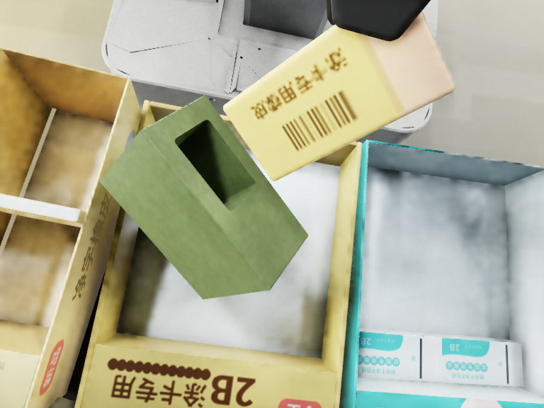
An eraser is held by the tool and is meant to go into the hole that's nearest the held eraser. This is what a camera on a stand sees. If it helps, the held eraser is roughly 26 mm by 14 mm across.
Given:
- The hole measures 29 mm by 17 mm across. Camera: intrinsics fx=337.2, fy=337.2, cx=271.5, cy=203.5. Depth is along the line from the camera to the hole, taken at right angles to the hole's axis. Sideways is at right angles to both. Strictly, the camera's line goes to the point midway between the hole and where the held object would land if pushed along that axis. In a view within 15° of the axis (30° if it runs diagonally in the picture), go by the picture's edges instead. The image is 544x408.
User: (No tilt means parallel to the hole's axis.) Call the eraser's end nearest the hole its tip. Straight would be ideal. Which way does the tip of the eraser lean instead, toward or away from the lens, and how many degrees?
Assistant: Toward the lens, 15.2°
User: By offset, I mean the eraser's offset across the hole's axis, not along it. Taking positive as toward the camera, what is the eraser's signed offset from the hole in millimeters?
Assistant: -3 mm
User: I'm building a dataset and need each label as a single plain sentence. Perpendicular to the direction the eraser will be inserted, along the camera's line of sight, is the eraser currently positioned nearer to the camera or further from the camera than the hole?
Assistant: It is positioned further from the camera.
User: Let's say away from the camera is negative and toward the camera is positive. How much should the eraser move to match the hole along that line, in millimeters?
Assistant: +3 mm
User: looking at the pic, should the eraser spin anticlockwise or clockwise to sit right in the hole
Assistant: clockwise
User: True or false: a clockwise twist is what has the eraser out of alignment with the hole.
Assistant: False
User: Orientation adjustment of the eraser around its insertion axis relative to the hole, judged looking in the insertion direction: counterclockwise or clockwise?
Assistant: clockwise
